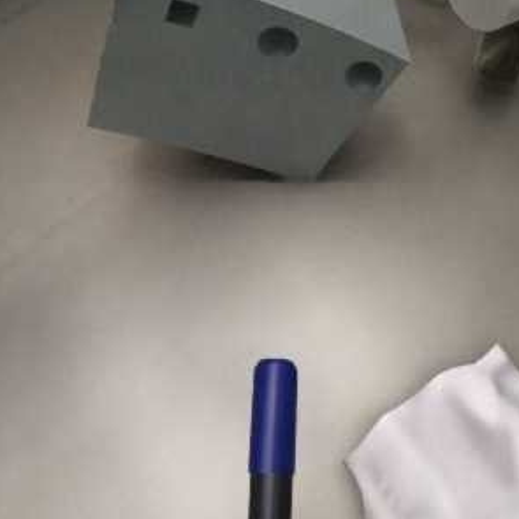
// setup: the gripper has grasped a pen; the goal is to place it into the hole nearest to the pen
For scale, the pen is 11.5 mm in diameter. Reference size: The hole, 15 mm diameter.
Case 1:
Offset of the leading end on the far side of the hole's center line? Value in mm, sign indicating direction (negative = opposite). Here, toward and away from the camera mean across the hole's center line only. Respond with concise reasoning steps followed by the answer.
Leading end at [276, 362], hole at [277, 42]
Gap along the axis ≈ 124.8 mm
Pushed straight in, it lands at [283, 56]
Its miss has a component of 13.8 px farther from the camera
Scale that way ≈ 2.04 px/mm
Offset = 13.8 / 2.04 = 6.8 mm
Final answer: 6.8
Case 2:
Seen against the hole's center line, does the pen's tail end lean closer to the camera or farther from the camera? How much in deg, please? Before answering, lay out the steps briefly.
If it were straight, the pen would be seen about 69° from end-on
It's seen about 77° from end-on
Its tail end leans 77 - 69 = 8° farther from the camera, so its leading end points closer to the camera
Final answer: farther, 8 degrees
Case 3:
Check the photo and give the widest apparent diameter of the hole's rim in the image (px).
41 px
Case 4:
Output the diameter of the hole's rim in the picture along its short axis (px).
31 px
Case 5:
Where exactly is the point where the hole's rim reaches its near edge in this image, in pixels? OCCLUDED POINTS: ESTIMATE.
[278, 26]
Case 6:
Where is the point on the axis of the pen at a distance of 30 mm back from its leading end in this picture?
[271, 481]
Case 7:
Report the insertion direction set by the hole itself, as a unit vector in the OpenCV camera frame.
[0.02, -0.95, 0.32]
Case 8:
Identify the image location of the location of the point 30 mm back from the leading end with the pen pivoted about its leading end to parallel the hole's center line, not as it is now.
[273, 480]
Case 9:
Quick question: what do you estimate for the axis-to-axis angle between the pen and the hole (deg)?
7 degrees
